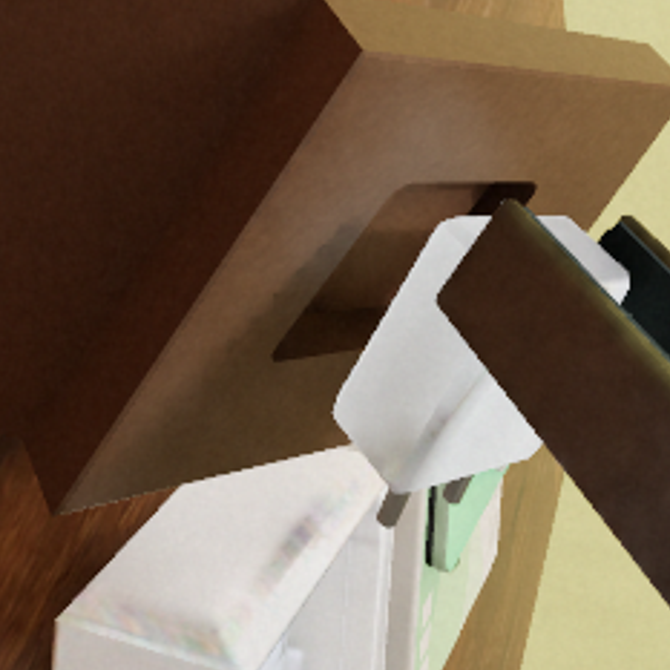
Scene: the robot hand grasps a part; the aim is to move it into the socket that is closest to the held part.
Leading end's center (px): [453, 305]
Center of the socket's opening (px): [412, 267]
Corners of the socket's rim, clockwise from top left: [389, 182], [541, 181], [430, 338], [265, 364]
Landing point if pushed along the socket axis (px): [415, 251]
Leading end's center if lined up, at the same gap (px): [449, 321]

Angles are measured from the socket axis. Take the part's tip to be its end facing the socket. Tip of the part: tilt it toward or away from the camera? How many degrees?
Toward, 4°

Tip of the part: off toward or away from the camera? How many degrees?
Away, 4°

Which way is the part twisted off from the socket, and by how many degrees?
Clockwise, 2°

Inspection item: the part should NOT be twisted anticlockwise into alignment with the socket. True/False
False

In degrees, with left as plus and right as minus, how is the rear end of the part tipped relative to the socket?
-8°

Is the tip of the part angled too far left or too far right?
Too far left

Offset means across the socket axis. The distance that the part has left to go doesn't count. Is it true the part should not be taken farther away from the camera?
No

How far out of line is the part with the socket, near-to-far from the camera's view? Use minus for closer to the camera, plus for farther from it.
-5 mm
